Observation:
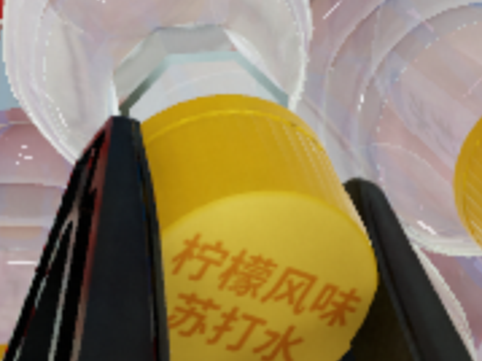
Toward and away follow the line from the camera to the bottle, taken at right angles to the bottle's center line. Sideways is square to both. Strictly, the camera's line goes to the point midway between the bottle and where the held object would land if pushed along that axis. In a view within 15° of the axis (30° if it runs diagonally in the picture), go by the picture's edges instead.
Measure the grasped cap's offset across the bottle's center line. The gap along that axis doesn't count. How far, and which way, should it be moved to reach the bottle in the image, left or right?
2.4 mm right
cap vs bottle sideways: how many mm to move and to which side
2.4 mm, right
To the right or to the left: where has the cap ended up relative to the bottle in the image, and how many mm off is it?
To the left, 2.4 mm
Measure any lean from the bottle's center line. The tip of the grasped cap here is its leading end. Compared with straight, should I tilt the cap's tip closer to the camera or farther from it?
Farther from the camera.
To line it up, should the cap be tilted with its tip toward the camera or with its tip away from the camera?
Tilt it 14° with its tip away from the camera.
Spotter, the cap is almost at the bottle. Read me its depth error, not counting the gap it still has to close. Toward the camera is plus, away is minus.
-2.6 mm
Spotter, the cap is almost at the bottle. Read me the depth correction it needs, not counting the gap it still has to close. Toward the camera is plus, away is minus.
+2.6 mm
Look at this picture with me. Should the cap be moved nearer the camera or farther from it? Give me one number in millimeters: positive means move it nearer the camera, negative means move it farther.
+2.6 mm
